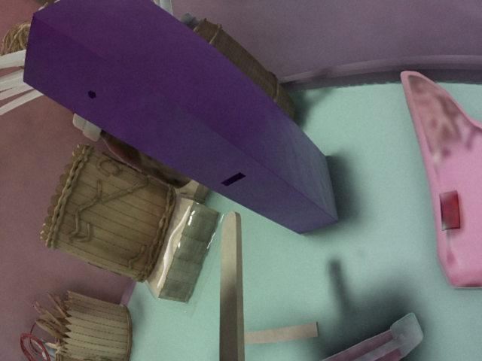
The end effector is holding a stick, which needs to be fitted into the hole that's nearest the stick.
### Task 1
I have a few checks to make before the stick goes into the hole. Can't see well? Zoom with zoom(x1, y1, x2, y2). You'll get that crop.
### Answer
zoom(120, 150, 320, 350)
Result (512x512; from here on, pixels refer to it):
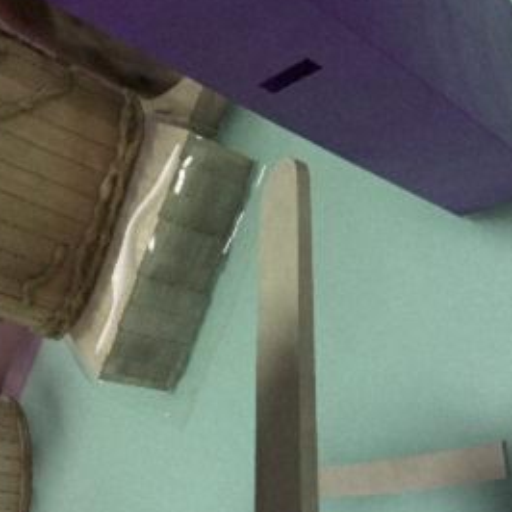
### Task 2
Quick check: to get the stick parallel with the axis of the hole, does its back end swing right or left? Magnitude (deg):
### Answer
3° left
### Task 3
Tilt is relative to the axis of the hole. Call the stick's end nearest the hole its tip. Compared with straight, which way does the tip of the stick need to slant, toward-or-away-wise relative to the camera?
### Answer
Toward the camera
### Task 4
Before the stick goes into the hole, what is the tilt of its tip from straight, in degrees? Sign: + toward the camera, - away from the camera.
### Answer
-9°
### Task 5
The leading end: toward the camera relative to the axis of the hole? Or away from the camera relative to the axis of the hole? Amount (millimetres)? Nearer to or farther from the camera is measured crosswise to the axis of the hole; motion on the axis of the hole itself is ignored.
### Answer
0.1 mm toward
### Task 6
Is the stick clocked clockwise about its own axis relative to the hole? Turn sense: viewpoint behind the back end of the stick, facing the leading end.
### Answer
No
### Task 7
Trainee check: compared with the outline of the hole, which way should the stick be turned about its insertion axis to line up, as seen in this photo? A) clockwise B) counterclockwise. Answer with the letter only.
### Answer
A
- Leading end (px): x=284, y=162
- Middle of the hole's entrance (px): x=289, y=76
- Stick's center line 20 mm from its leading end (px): x=283, y=300
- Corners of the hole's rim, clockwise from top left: x=257, y=85, x=307, y=57, x=323, y=67, x=273, y=93
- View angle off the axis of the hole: 56°
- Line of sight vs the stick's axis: 56°
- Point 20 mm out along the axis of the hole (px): x=280, y=200
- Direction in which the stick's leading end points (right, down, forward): [-0.02, -0.73, 0.68]
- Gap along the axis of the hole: 14.4 mm
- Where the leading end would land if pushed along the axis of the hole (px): x=290, y=76
